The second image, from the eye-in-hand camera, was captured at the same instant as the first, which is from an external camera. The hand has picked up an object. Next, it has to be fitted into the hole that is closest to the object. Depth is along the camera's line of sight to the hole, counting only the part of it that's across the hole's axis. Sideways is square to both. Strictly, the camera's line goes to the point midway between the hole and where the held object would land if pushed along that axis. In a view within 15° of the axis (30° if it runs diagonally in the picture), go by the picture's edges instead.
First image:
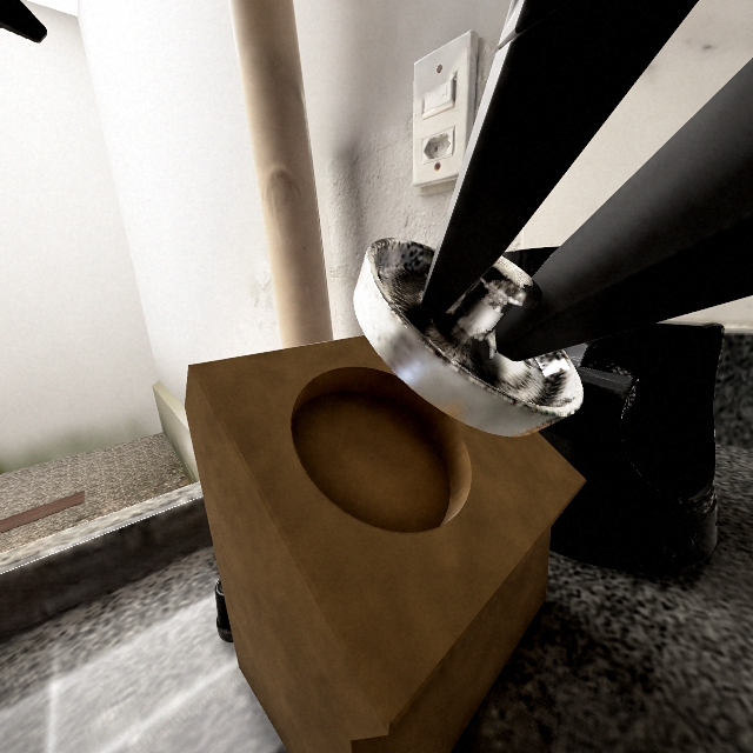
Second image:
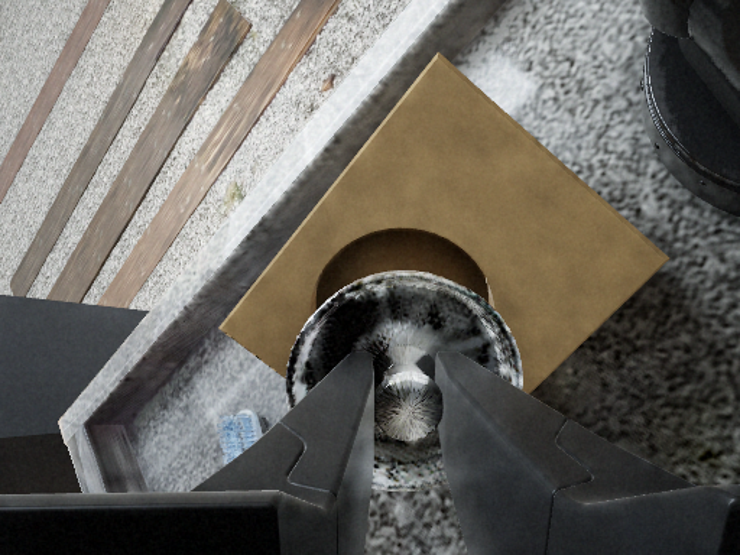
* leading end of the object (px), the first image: [453, 344]
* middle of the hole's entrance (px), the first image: [387, 435]
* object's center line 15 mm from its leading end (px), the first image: [507, 279]
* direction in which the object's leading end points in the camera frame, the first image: [-0.47, 0.66, 0.58]
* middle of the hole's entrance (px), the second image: [401, 318]
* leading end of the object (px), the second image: [401, 371]
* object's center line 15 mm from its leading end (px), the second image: [408, 406]
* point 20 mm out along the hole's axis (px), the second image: [400, 350]
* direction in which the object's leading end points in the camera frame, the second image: [-0.02, -0.25, 0.97]
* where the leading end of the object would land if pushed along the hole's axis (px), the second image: [402, 319]
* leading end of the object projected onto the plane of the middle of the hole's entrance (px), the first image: [388, 436]

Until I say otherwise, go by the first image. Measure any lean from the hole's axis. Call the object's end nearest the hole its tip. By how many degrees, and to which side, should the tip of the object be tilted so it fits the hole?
4° to the right

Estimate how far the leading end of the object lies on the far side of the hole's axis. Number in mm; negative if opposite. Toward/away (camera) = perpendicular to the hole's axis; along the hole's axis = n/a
-0.1

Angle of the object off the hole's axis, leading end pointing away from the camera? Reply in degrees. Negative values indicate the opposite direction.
-3

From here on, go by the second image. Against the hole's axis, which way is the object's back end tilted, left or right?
right
